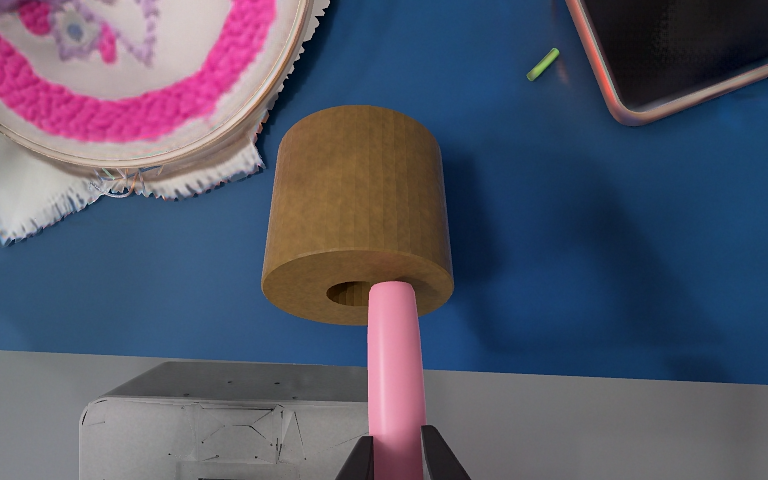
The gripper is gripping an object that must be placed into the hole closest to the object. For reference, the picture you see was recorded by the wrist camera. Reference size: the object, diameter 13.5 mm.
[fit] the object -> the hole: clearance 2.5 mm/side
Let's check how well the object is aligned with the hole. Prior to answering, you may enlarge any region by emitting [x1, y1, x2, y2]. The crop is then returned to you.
[220, 160, 540, 480]
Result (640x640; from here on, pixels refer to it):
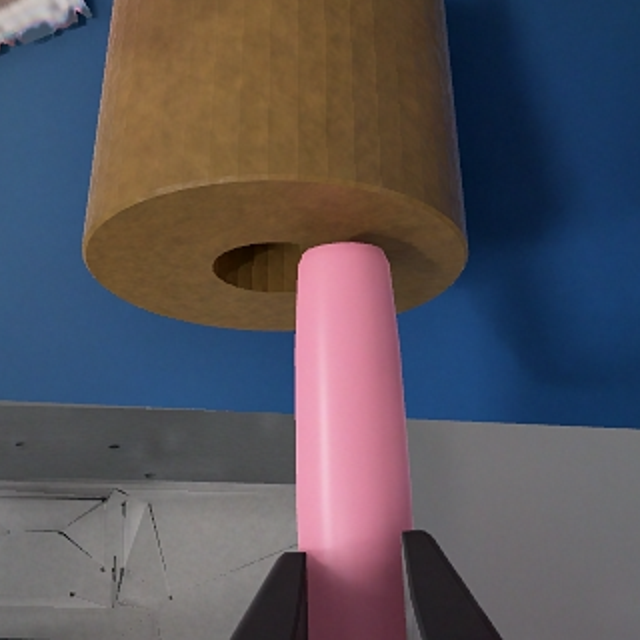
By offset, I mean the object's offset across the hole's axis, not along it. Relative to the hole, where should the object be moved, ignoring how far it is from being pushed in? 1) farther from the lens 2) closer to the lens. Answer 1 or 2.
1
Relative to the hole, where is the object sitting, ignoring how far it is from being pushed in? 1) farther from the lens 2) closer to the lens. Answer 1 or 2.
2
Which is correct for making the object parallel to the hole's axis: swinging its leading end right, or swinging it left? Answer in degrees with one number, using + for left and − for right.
-1
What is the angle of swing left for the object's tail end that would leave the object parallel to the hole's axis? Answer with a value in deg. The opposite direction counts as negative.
1
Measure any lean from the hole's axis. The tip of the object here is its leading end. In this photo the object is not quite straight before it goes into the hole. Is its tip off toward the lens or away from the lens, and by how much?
Toward the lens, 8°
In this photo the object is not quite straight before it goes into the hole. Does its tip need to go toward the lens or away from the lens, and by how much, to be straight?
Away from the lens, 8°
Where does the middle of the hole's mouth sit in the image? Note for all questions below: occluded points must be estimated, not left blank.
(277, 269)
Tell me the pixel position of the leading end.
(343, 254)
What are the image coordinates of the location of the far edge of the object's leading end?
(341, 266)
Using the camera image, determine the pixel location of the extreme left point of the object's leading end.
(297, 255)
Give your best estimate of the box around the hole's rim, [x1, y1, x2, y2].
[212, 242, 341, 292]
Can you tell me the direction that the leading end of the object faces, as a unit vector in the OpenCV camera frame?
[-0.04, -0.93, 0.37]
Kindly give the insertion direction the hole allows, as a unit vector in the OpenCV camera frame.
[-0.01, -0.87, 0.49]
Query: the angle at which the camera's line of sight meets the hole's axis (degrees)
67°
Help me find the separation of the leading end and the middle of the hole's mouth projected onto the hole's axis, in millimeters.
3.7 mm
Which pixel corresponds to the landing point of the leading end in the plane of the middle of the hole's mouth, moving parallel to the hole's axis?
(342, 228)
